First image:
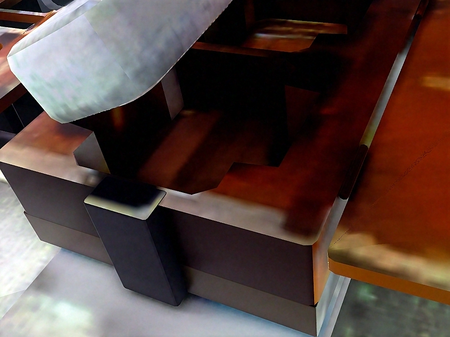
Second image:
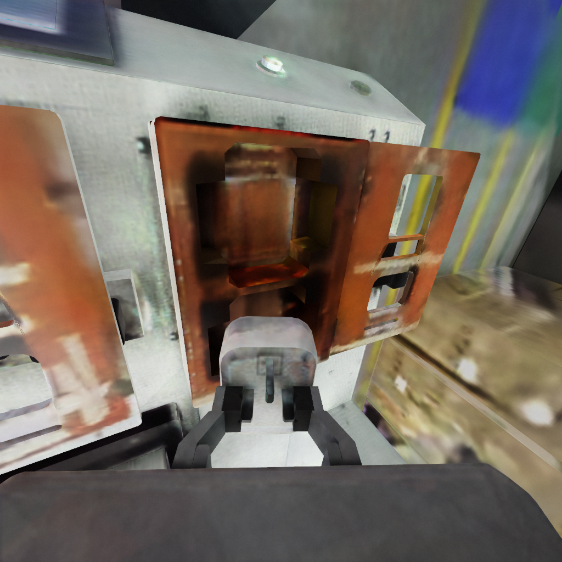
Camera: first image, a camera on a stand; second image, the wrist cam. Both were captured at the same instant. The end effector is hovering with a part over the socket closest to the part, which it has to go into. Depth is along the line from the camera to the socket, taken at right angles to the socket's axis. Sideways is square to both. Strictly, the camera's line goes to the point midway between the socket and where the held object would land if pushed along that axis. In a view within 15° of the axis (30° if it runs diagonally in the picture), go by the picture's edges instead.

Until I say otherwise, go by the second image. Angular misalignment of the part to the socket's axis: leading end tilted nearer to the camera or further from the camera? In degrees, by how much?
11 degrees further
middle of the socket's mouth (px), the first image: (190, 107)
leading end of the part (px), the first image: (153, 57)
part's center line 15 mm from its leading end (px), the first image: (129, 23)
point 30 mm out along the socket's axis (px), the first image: (174, 38)
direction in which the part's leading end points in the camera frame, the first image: [0.50, 0.74, 0.45]
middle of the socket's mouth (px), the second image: (268, 336)
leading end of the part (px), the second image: (267, 359)
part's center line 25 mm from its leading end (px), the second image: (267, 389)
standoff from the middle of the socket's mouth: 21.4 mm
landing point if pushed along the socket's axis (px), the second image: (255, 341)
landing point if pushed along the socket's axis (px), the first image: (166, 104)

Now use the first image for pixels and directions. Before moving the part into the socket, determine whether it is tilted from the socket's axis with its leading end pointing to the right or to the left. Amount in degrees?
20 degrees right

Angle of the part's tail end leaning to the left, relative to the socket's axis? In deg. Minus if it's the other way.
20
